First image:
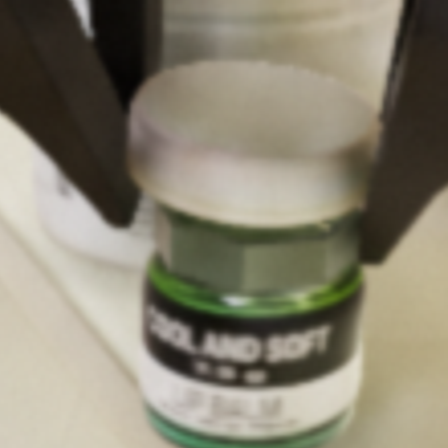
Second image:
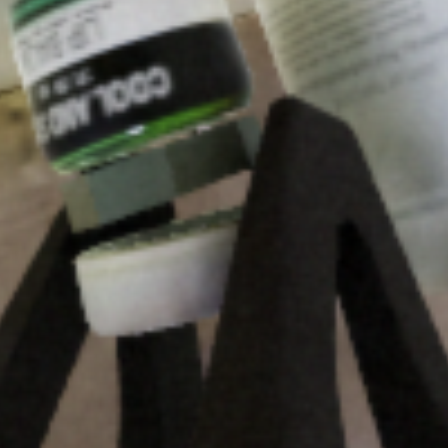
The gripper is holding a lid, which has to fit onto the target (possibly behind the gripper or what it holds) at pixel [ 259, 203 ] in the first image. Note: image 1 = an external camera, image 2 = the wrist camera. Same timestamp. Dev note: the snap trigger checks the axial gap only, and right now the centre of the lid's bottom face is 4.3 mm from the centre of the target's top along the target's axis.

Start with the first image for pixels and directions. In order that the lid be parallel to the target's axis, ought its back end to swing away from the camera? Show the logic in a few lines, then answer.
If it were straight, the lid would be seen about 69° from end-on
It's seen about 64° from end-on
Its back end leans 69 - 64 = 5° toward the camera, so its leading end points away from the camera
Answer: Yes
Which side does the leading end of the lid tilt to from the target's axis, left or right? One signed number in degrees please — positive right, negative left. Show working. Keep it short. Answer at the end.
Leading end at (252, 169)
10 mm back along its center line: (259, 99)
If it were straight, that would be at (256, 96)
The difference has a component of 3.9 px right
At about 7.83 px/mm, that's 3.9 / 7.83 = 0.5 mm
Its back end leans asin(0.5 / 10) = 3° that way, so its leading end points left
Answer: -3
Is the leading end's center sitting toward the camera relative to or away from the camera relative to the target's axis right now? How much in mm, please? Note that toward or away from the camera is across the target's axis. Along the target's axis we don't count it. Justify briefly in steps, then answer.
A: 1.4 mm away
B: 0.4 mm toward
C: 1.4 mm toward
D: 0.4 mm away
The first image: leading end at (252, 169), target at (259, 203)
The second image: leading end at (197, 221), target at (174, 194)
Let g be the gap along the axis, d the offset away from the first image's camera, and s the offset to the right in the first image
s ≈ -1.1 mm
In the first image it looks 4.5 mm out along the axis: 0.92 g + 0.38 d = 4.5
In the second image it looks 1.8 mm across the axis (right is positive): 0.76 d - 0.65 s = 1.8
Solving: g = 4.3 mm, d = 1.4 mm
Answer: A
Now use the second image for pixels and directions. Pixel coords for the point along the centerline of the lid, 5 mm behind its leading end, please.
(206, 262)
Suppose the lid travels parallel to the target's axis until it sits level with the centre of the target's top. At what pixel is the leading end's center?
(187, 189)
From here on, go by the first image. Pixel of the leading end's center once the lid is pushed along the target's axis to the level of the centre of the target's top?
(250, 199)
